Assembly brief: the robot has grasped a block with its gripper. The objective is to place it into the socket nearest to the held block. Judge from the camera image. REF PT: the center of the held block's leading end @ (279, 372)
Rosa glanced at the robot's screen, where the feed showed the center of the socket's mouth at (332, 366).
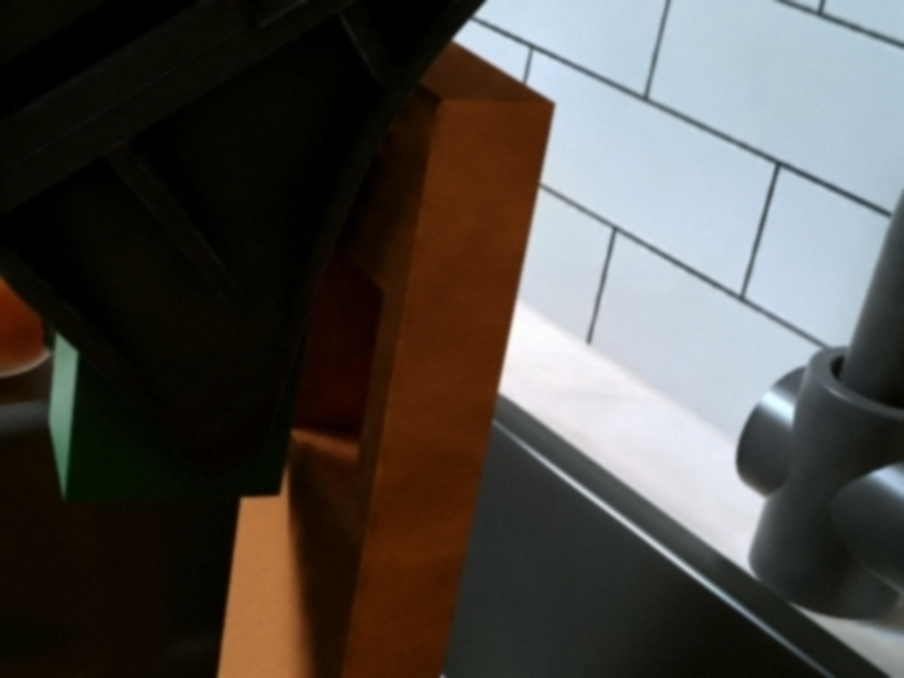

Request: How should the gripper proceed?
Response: Swing the block's rear end 3 deg down in the image and 6 deg towards the camera, pivoting on its leading end. Roll it 6 deg counterclockwise, as seen from its rear end. Move the block 6.1 mm towards the camera. Then push it straight in.
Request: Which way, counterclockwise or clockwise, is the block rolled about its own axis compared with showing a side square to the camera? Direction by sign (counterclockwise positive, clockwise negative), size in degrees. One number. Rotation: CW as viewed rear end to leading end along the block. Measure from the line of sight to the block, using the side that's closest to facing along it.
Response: -32
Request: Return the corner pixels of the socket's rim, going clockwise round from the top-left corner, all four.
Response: (317, 226), (384, 292), (349, 509), (288, 429)
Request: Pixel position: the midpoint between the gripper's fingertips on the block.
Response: (220, 417)
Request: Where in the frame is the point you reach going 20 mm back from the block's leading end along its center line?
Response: (170, 372)
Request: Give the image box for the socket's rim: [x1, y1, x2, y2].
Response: [288, 226, 384, 509]
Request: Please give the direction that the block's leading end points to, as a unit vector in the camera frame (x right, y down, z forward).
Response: [0.93, 0.01, 0.37]
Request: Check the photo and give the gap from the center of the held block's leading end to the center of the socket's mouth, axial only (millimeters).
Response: 8.1
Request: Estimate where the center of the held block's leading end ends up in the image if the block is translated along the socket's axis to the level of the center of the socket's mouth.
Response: (319, 370)
